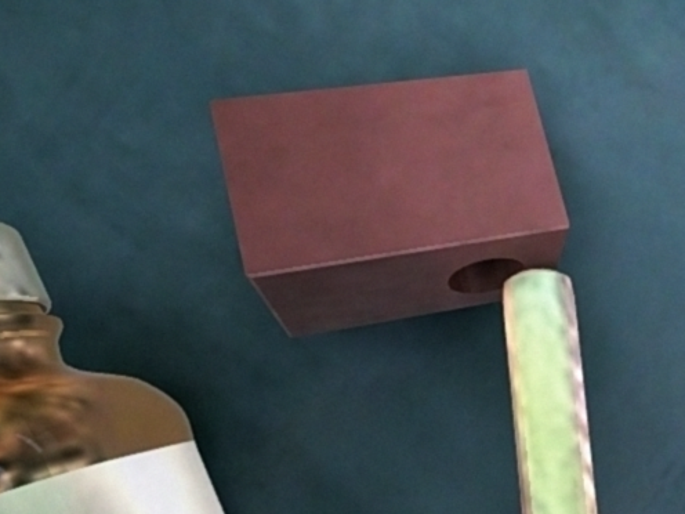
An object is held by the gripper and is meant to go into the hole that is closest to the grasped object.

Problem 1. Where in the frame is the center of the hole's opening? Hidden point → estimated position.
(487, 276)

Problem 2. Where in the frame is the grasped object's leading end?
(536, 278)

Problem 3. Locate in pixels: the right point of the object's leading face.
(570, 275)

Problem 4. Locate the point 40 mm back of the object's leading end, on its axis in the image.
(554, 459)

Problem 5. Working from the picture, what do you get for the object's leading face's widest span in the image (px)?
67 px

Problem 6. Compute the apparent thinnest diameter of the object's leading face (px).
23 px

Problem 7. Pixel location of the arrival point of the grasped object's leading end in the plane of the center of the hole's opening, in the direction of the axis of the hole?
(532, 262)

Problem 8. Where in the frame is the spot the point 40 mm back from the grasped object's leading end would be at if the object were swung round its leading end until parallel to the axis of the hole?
(583, 453)

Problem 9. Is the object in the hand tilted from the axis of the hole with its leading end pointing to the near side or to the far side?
Near side

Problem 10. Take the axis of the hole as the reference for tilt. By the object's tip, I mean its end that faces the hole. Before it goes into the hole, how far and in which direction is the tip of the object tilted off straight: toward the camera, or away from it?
2° toward the camera

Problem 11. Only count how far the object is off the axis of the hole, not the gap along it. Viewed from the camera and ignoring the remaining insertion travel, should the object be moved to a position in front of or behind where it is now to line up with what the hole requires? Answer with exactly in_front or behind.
behind

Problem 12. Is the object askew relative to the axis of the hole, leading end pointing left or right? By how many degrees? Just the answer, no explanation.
Right, 9 degrees

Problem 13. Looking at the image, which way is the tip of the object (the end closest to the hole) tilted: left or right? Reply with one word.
right

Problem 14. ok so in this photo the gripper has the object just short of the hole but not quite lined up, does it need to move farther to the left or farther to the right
farther to the left

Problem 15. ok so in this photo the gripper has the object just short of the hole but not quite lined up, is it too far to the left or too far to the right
too far to the right
